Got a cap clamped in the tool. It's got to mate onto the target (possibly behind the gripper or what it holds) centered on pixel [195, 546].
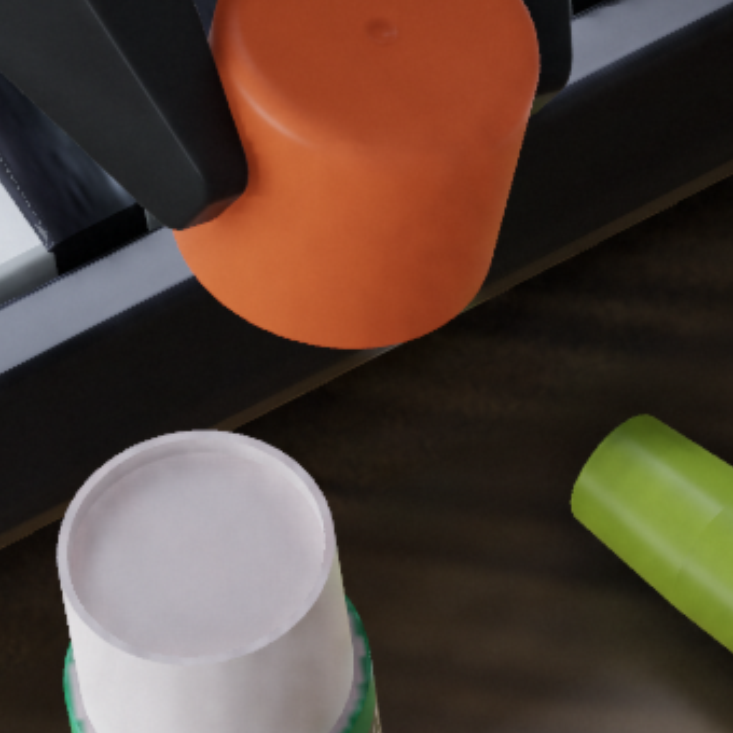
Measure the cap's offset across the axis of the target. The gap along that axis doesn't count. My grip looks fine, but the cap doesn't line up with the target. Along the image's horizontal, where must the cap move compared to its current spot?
To the left of it.

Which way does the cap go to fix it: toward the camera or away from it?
Toward the camera, 4 mm.

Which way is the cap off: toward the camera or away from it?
Away from the camera, 4 mm.

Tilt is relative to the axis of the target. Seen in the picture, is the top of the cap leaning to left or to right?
right

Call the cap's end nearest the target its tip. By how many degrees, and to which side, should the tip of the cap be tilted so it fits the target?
15° to the right

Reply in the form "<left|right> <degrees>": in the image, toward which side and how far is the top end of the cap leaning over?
right 15

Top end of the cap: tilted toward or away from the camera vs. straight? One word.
away
